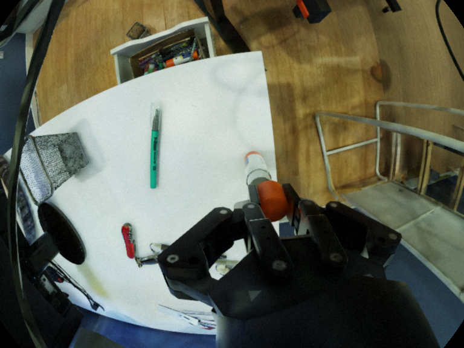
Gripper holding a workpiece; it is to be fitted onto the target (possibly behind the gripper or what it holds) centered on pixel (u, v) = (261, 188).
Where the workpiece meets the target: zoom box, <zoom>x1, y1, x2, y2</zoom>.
<zoom>220, 130, 320, 230</zoom>
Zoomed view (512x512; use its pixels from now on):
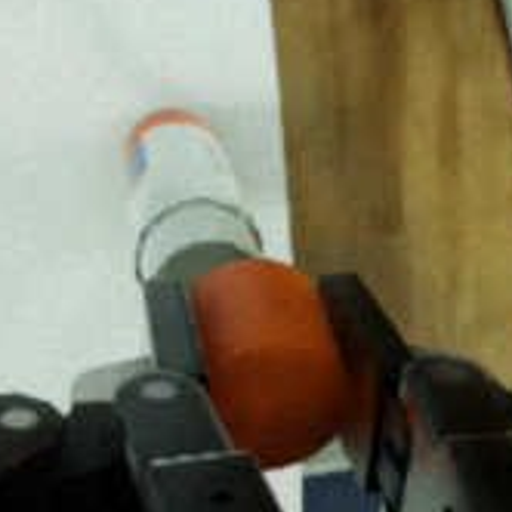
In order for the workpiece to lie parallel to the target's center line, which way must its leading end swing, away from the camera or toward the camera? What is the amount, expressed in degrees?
away, 8°
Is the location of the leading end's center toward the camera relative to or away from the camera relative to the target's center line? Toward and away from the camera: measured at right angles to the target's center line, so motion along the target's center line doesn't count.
away
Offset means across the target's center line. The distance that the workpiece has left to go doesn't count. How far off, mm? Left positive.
-5 mm
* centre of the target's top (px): (210, 300)
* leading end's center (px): (247, 323)
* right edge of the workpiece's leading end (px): (320, 302)
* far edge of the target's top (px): (226, 354)
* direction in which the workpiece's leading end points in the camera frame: [0.01, -0.47, 0.88]
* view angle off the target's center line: 26°
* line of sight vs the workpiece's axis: 35°
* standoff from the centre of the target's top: 9 mm
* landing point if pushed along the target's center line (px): (240, 302)
